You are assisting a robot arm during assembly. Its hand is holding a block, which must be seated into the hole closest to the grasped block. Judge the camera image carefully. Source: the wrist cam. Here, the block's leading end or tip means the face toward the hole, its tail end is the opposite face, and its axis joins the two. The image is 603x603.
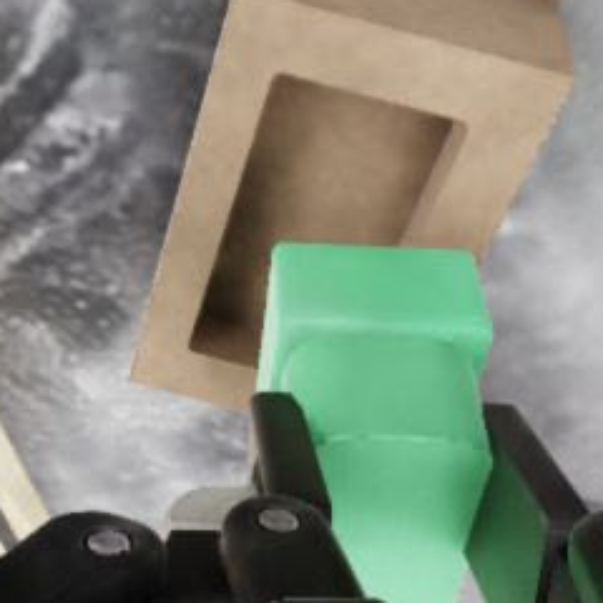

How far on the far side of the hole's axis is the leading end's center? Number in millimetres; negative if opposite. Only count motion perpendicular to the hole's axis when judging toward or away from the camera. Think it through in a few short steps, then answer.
Leading end at (347, 385), hole at (314, 248)
Gap along the axis ≈ 15.5 mm
Pushed straight in, it lands at (350, 326)
Its miss has a component of 75.4 px to the far side
Scale that way ≈ 4.24 px/mm
Offset = 75.4 / 4.24 = 17.8 mm
Answer: 17.8
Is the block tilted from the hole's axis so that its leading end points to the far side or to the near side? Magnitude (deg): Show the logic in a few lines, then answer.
Leading end at (347, 385)
30 mm back along its center line: (363, 526)
If it were straight, that would be at (339, 522)
The difference has a component of 2.2 px to the far side
At about 4.12 px/mm, that's 2.2 / 4.12 = 0.5 mm
Its tail end leans asin(0.5 / 30) = 1° that way, so its leading end points to the near side
Answer: Near side, 1°
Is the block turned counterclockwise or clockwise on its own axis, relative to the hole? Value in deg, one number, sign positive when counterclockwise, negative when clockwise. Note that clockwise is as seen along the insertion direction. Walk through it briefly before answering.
Across its leading end, its midline runs from (257, 381) to (437, 390)
Matched to the hole, that would run from (259, 370) to (433, 400)
So it's rolled about 10° counterclockwise
Answer: 10
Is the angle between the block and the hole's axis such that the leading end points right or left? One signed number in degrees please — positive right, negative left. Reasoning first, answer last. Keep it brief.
Leading end at (347, 385)
30 mm back along its center line: (363, 526)
If it were straight, that would be at (339, 522)
The difference has a component of 24.1 px right
At about 6.56 px/mm, that's 24.1 / 6.56 = 3.7 mm
Its tail end leans asin(3.7 / 30) = 7° that way, so its leading end points left
Answer: -7
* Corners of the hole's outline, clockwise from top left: (274, 70), (472, 123), (347, 393), (186, 350)
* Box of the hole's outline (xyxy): [186, 70, 472, 393]
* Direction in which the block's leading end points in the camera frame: [0.03, -0.65, 0.76]
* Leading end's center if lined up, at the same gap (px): (309, 306)
